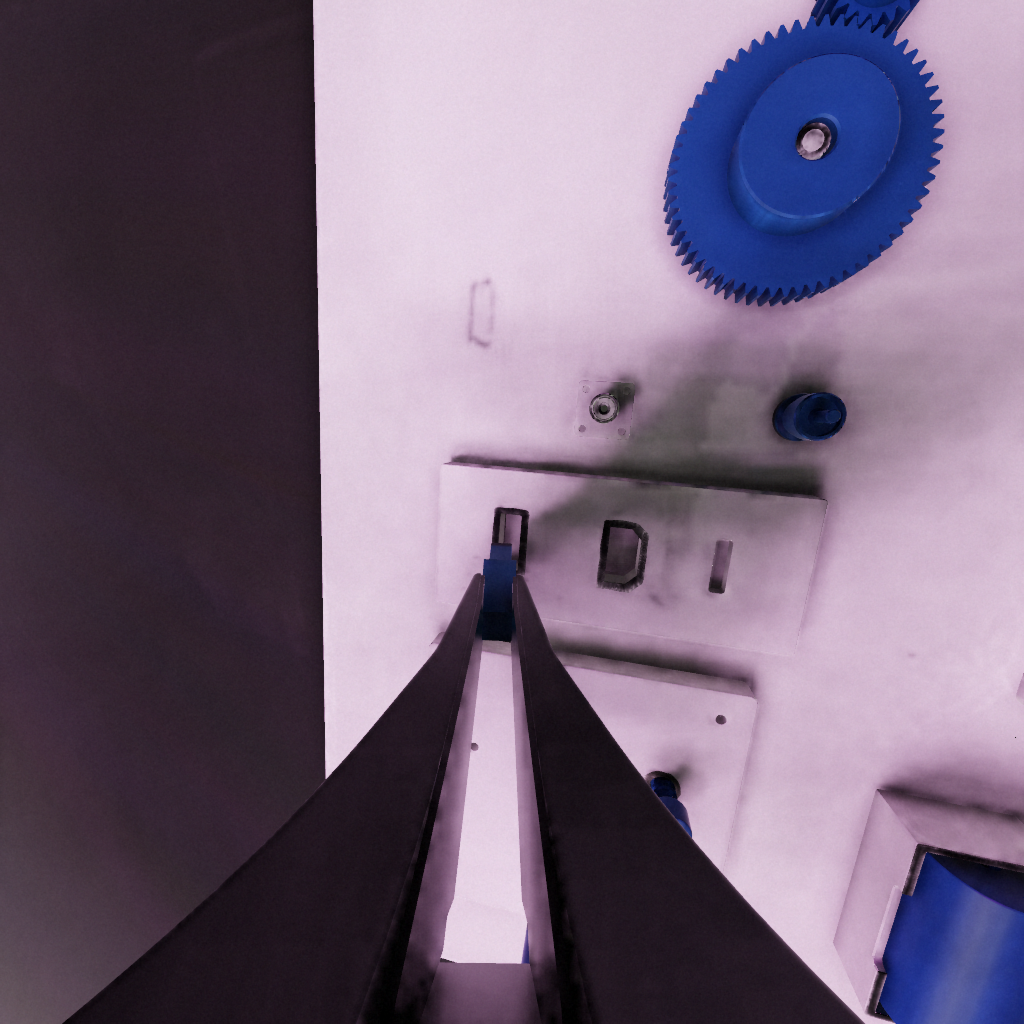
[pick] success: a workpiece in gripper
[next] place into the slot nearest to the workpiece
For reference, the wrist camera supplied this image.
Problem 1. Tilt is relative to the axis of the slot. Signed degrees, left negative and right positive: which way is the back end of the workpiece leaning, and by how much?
+9.9°
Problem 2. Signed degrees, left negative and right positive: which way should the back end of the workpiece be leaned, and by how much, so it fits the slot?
-9.9°
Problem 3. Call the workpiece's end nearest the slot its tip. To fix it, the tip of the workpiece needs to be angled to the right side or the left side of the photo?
It needs to be angled to the right side.
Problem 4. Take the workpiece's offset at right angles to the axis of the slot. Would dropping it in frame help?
No
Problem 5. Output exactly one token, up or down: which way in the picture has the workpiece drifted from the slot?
down
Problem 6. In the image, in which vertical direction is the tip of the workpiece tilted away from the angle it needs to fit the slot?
Up
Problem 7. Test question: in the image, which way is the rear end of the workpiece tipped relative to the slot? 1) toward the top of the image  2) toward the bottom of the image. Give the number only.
2
